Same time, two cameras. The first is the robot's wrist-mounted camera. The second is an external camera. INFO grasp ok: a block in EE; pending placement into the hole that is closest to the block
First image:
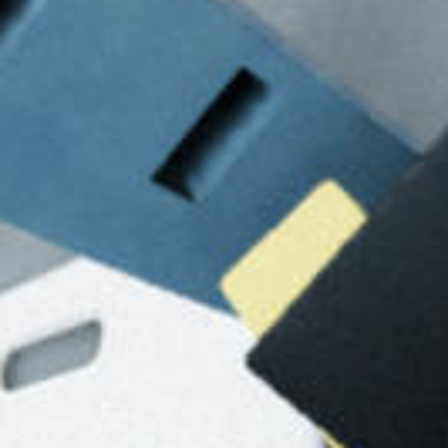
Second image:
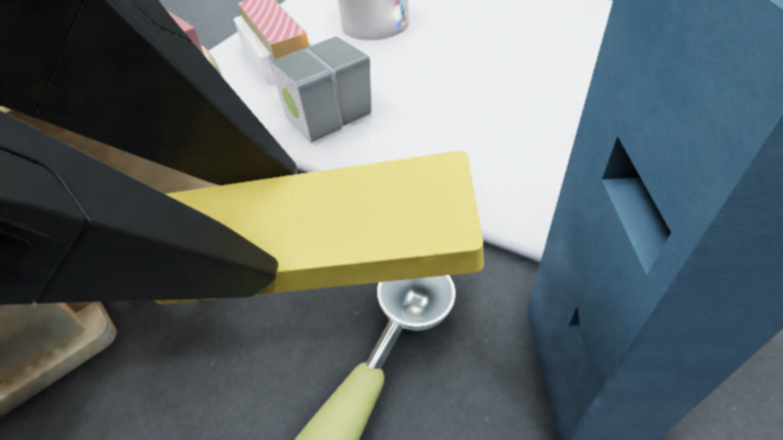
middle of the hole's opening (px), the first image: (218, 138)
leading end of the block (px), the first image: (287, 240)
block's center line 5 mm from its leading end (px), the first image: (303, 260)
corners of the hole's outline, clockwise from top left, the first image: (241, 65), (287, 97), (197, 204), (149, 180)
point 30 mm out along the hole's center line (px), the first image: (285, 233)
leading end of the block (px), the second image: (476, 208)
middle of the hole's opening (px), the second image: (631, 202)
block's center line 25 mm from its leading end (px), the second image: (361, 223)
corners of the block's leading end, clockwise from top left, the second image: (468, 149), (484, 248), (485, 271), (471, 176)
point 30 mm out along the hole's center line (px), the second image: (485, 210)
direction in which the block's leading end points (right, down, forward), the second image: [0.98, -0.13, -0.15]
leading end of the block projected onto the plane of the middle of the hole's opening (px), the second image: (631, 199)
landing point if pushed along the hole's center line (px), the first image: (216, 138)

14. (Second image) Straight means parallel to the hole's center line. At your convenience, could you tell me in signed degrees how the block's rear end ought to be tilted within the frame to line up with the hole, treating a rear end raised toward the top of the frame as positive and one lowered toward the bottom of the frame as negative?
+4°

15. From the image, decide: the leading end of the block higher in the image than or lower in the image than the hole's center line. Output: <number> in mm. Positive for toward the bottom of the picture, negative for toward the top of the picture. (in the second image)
0

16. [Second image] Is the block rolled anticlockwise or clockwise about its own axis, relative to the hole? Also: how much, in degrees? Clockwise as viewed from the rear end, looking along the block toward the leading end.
10° clockwise

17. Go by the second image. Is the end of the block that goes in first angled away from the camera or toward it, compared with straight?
toward

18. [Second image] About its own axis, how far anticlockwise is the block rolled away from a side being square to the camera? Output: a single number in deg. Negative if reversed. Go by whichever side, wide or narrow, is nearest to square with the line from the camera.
33

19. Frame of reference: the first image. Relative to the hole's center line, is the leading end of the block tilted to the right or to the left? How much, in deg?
1° left
